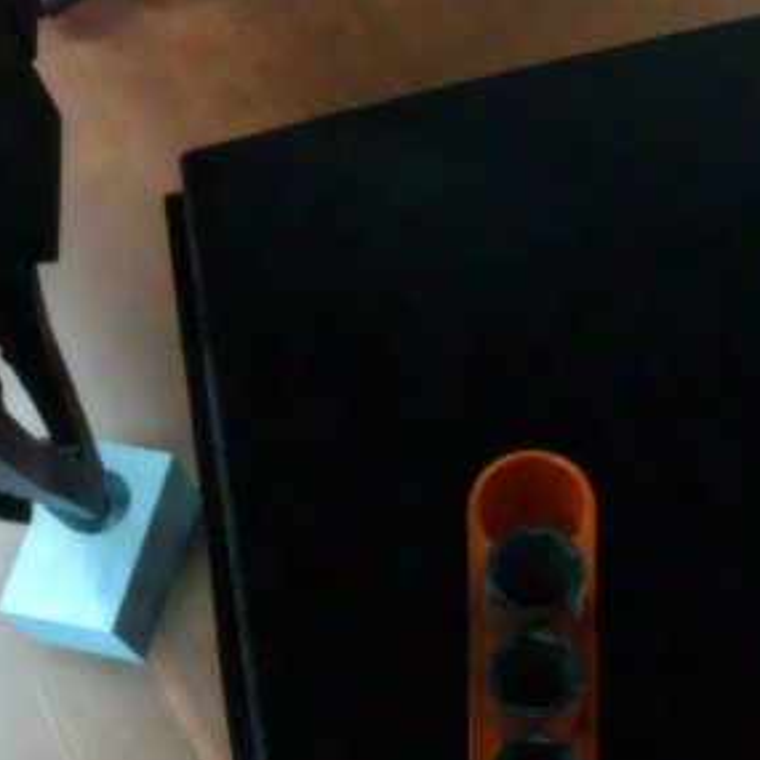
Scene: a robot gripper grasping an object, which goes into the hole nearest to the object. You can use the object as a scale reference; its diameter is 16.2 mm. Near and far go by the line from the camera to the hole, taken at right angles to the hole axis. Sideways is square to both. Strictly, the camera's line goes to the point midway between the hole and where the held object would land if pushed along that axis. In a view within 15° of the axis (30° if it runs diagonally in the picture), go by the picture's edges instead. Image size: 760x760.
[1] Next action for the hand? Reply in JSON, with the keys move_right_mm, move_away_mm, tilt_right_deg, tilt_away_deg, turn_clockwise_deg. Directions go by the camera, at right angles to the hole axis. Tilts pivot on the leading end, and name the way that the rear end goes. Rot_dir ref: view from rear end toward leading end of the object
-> {"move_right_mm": 3.1, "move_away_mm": 4.0, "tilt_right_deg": 4, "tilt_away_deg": 4, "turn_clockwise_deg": 0}
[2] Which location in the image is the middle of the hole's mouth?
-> (95,501)
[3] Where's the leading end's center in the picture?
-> (85,506)
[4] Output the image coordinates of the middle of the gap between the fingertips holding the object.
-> (58,494)
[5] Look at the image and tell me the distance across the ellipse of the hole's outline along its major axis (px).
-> 75
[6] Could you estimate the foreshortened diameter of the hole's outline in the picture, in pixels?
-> 62
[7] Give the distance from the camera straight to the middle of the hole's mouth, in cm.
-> 27.0 cm
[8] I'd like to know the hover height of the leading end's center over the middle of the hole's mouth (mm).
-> 4.2
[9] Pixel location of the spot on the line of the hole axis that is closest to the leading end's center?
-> (86,491)
